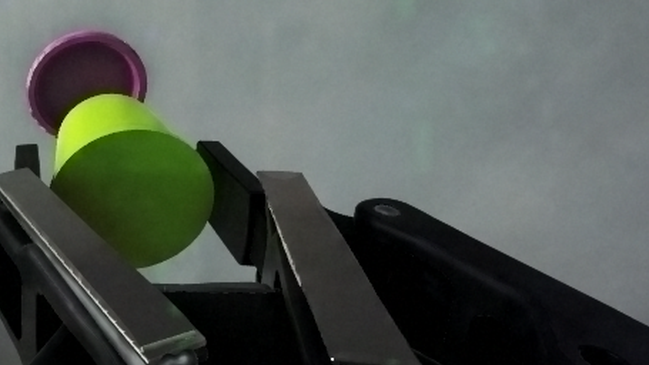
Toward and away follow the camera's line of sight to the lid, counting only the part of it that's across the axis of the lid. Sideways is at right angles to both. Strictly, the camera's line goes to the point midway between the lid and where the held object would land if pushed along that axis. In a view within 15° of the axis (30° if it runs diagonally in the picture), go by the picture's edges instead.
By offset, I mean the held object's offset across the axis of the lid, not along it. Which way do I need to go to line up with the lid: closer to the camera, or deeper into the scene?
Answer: Closer to the camera.

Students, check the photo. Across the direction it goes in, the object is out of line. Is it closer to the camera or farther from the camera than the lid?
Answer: Farther

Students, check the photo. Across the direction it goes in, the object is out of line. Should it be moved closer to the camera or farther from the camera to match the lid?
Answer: Closer
